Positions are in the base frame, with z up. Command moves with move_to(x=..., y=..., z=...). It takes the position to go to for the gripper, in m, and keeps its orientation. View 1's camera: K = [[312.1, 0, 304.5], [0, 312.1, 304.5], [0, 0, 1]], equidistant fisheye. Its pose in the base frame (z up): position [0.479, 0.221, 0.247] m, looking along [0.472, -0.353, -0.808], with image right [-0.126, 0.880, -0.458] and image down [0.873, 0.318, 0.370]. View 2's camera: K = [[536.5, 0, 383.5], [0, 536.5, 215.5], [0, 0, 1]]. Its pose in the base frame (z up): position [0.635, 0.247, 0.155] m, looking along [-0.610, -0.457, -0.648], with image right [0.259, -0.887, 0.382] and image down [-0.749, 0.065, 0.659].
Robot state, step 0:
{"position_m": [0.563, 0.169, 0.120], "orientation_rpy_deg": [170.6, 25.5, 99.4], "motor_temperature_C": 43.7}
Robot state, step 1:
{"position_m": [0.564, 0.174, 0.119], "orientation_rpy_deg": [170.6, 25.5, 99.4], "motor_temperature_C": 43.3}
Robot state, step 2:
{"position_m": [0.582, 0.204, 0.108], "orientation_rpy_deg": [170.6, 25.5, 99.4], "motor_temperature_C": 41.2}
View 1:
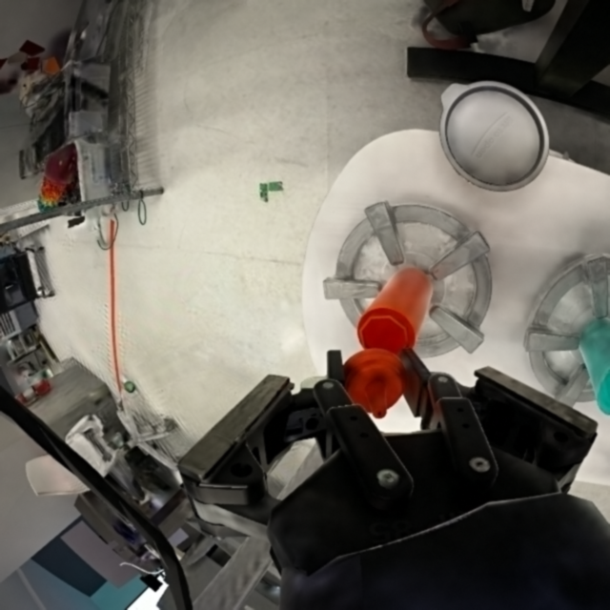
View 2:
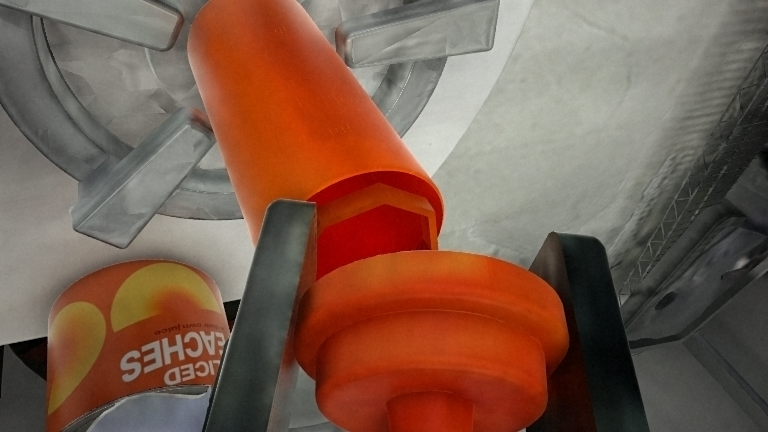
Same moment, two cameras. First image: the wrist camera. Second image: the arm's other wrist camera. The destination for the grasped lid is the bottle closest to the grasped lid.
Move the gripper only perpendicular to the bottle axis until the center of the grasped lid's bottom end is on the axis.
move_to(x=0.570, y=0.201, z=0.108)

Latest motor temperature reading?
41.2 C
